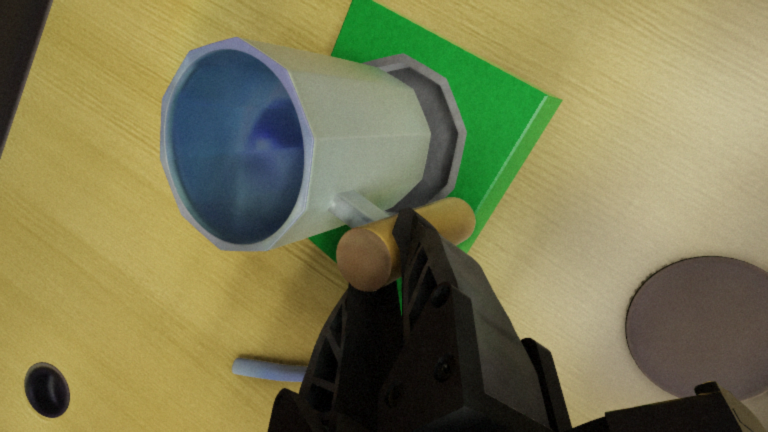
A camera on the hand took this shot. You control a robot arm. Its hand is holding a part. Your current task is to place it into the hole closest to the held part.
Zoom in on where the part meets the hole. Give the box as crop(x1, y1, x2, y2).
crop(110, 0, 540, 430)
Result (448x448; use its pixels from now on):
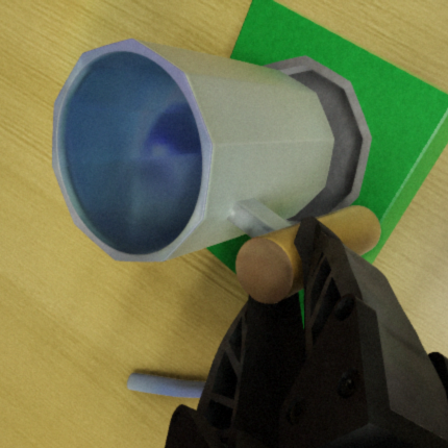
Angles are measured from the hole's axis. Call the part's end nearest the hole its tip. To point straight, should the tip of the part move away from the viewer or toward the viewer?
toward
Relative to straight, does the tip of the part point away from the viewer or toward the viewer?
away
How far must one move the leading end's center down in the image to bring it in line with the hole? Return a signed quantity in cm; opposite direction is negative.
0.1
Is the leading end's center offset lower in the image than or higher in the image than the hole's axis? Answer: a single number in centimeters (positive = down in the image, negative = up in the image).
-0.1
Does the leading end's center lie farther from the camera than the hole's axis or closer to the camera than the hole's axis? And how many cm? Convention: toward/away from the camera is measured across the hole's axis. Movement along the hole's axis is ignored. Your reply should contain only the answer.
Farther, 1.1 cm
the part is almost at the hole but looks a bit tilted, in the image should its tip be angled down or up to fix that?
its tip should be angled down.
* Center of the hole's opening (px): [288, 148]
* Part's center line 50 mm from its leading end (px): [211, 150]
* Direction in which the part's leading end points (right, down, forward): [0.49, -0.17, 0.86]
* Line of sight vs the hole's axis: 32.6°
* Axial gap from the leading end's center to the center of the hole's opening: 0.5 cm
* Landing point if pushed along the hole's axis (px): [272, 147]
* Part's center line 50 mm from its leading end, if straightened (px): [205, 147]
